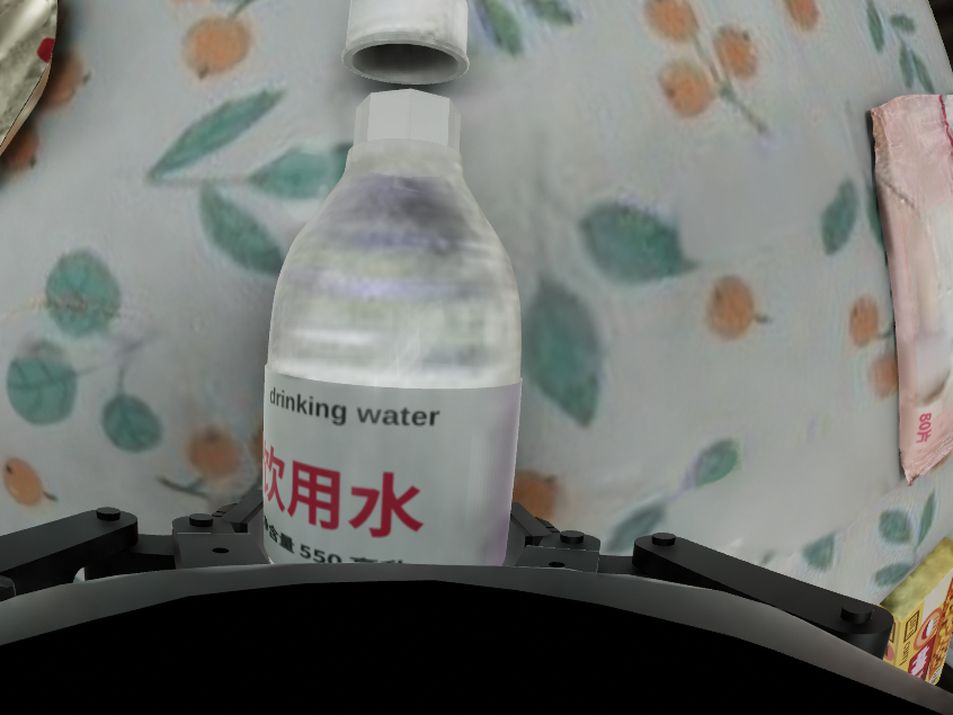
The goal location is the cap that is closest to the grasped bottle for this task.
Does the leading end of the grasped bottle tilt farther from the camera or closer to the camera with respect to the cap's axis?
farther

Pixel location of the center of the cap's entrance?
(405, 64)

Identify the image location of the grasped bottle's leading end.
(408, 109)

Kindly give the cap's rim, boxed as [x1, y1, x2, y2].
[352, 43, 459, 81]

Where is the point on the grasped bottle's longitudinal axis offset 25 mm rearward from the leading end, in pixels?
(403, 207)

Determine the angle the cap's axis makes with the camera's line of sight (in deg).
68.8

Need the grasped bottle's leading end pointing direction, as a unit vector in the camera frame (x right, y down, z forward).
[0.05, -1.00, 0.01]

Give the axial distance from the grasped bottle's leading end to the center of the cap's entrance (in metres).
0.0118

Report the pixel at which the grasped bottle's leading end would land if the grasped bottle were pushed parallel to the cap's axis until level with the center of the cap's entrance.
(411, 65)

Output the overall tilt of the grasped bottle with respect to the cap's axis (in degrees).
6.0
